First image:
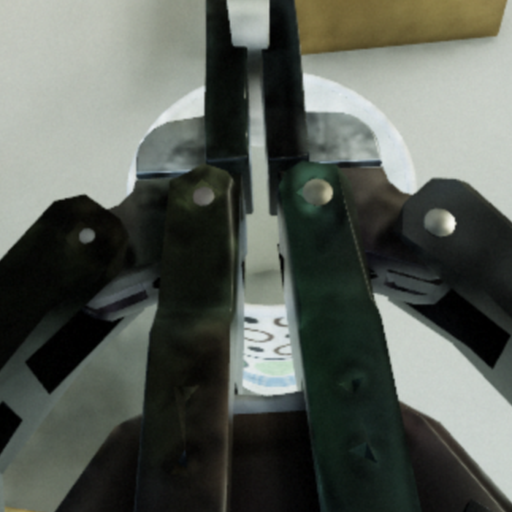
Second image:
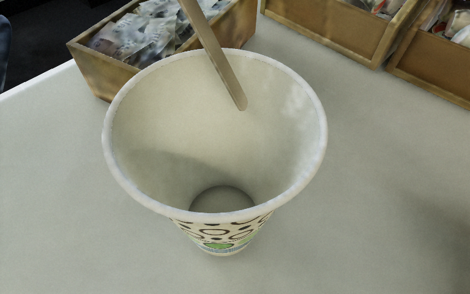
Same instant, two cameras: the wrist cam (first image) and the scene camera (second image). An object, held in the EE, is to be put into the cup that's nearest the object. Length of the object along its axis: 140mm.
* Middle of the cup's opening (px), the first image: (270, 177)
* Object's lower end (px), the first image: (256, 144)
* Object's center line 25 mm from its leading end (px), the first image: (255, 129)
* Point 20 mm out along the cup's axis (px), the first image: (269, 137)
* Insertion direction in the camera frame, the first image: [0.04, 0.65, 0.76]
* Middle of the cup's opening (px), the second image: (216, 113)
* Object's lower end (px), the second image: (245, 108)
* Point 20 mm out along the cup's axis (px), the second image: (213, 73)
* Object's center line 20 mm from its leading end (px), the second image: (222, 65)
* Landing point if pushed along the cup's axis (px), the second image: (244, 113)
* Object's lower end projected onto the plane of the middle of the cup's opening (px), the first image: (256, 149)
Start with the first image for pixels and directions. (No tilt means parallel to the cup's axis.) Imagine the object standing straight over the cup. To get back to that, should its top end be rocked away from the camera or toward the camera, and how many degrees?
Away from the camera, 27 degrees.
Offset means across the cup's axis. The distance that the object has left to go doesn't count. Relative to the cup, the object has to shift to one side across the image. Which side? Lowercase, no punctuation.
right
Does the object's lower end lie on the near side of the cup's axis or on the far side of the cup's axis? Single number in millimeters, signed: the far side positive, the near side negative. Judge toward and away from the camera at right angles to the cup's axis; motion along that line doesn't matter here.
10.5
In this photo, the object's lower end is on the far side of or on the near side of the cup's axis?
Far side
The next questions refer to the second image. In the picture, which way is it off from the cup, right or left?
right
